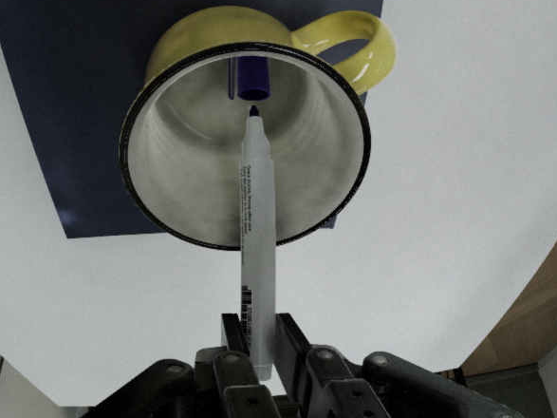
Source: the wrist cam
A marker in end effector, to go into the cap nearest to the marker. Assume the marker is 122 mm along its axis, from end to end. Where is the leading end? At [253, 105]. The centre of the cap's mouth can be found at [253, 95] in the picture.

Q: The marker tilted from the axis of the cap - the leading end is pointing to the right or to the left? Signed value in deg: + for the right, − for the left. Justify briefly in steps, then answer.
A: Leading end at [253, 105]
50 mm back along its center line: [257, 209]
If it were straight, that would be at [255, 211]
The difference has a component of 2.1 px to the right
At about 2.3 px/mm, that's 2.1 / 2.3 = 0.9 mm
Its tail end leans asin(0.9 / 50) = 1° that way, so its leading end points to the left
Answer: -1

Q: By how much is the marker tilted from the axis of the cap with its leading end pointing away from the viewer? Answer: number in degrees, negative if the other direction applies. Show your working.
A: If it were straight, the marker would be seen about 68° from end-on
It's seen about 62° from end-on
Its tail end leans 68 - 62 = 6° toward the viewer, so its leading end points away from the viewer
Answer: 6

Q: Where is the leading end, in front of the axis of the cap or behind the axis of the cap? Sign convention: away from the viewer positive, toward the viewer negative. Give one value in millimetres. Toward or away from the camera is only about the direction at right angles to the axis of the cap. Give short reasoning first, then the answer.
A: Leading end at [253, 105], cap at [253, 95]
Gap along the axis ≈ 4.5 mm
Pushed straight in, it lands at [253, 96]
Its miss has a component of 1.6 px away from the viewer
Scale that way ≈ 0.83 px/mm
Offset = 1.6 / 0.83 = 1.9 mm
Answer: 1.9
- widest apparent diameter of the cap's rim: 29 px
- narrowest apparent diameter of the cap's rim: 11 px
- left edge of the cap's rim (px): [239, 95]
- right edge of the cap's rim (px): [268, 95]
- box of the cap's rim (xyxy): [239, 89, 268, 100]
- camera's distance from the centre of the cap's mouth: 18.6 cm
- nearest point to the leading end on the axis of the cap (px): [254, 103]
